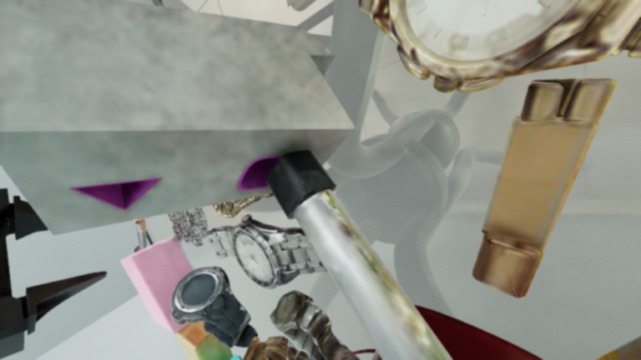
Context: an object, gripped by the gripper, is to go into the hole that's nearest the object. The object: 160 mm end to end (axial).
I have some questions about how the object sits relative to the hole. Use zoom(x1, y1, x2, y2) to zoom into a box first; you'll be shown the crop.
zoom(160, 60, 450, 350)
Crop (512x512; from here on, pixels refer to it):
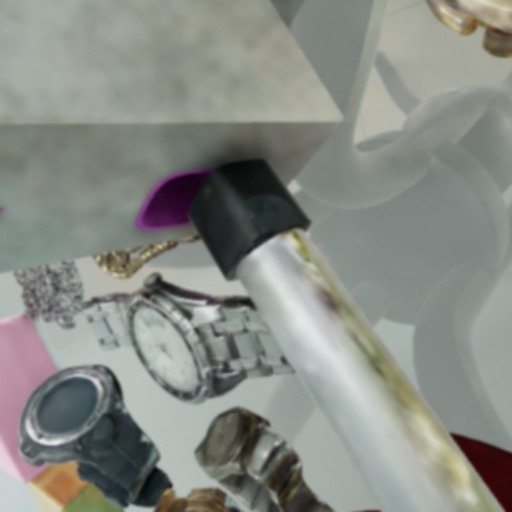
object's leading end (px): (225, 185)
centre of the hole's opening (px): (190, 200)
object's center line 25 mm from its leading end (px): (308, 309)
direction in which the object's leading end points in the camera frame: [-0.54, -0.76, 0.36]
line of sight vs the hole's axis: 63°
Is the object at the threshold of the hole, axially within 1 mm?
yes
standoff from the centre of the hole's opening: 0.5 mm
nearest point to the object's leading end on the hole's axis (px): (191, 202)
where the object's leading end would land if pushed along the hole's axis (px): (224, 183)
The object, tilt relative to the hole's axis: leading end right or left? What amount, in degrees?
7° left
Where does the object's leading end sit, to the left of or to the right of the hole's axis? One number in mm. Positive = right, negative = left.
6.4
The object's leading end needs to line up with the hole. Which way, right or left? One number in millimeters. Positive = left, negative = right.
6.4
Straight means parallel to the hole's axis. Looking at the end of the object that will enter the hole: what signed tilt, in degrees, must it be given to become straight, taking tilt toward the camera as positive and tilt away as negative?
2°
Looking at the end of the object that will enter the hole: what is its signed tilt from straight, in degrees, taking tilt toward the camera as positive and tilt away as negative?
-2°
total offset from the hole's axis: 6.5 mm
